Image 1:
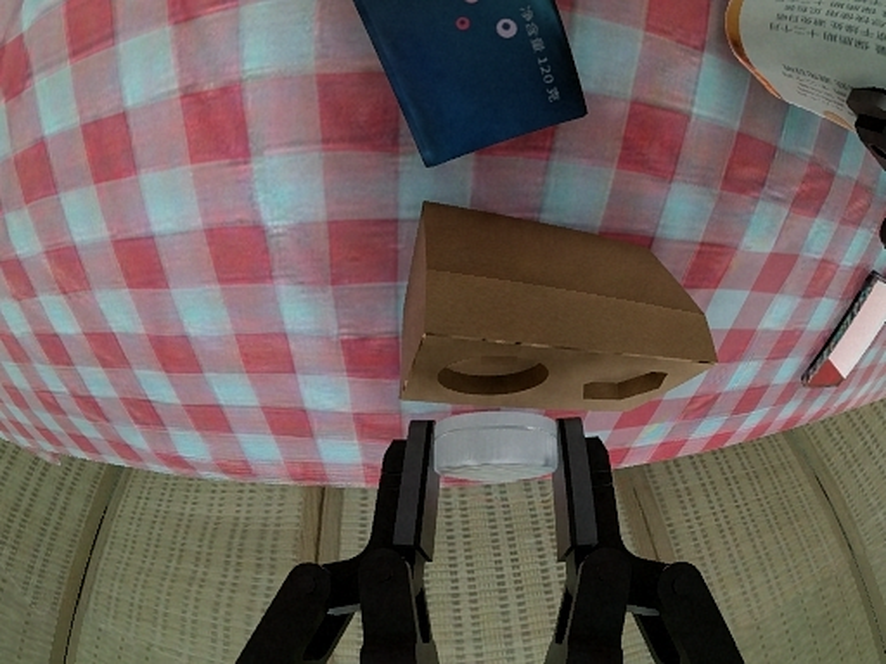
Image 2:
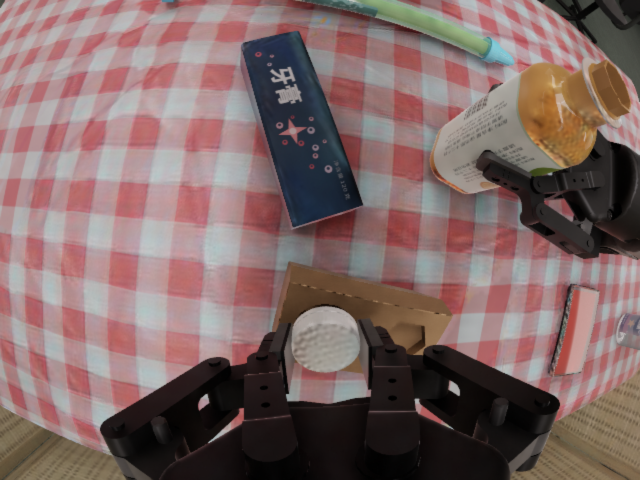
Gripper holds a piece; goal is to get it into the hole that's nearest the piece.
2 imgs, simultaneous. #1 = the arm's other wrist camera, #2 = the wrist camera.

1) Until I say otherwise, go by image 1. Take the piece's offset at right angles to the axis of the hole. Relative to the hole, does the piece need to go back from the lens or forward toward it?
Back from the lens, 14.0 mm.

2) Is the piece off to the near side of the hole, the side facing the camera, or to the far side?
near

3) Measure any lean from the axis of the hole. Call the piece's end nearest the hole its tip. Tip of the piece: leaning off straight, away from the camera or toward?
Away

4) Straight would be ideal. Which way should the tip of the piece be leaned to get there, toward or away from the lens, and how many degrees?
Toward the lens, 2°
